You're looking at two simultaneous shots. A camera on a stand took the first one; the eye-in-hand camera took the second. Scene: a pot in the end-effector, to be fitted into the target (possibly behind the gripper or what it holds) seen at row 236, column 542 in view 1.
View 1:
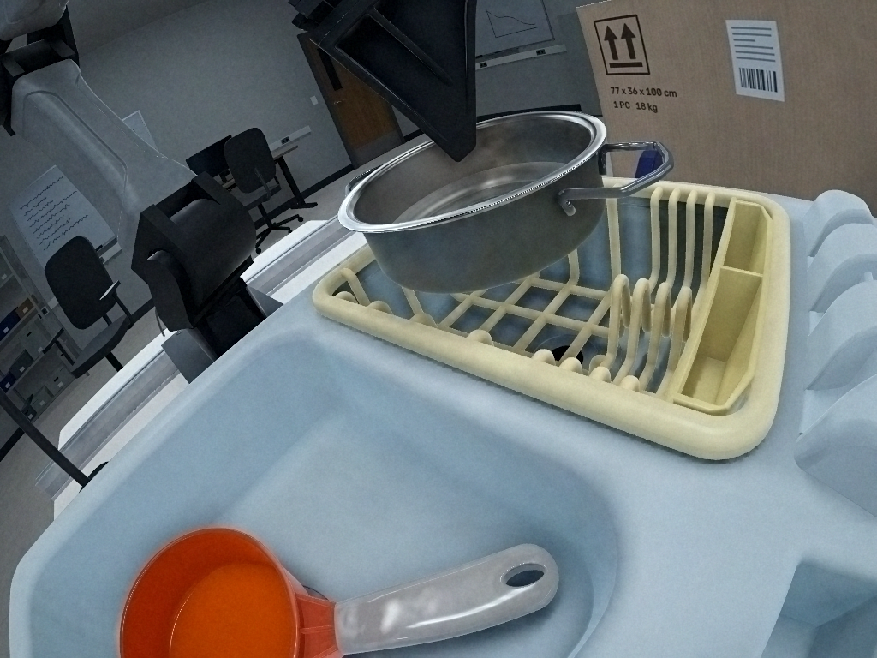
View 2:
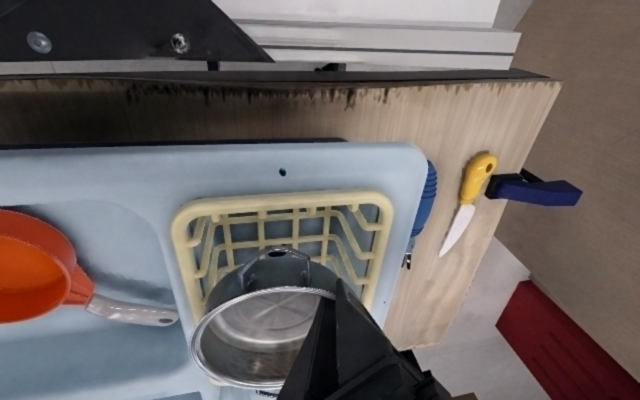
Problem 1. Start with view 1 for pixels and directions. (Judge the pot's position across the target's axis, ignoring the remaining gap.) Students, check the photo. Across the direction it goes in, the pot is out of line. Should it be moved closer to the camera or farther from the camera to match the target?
Closer
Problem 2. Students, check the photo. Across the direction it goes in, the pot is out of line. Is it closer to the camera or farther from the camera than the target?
Farther
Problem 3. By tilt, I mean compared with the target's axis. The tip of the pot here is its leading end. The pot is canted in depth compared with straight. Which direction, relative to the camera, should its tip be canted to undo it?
Toward the camera
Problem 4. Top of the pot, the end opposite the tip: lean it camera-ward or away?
Away
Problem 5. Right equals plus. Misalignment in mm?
-18.4 mm
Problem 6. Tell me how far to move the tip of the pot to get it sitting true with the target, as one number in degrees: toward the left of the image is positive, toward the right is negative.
2°
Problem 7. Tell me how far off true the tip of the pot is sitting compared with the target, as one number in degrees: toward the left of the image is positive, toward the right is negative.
-2°
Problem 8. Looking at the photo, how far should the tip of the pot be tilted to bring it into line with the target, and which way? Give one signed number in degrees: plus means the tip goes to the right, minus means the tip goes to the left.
-2°
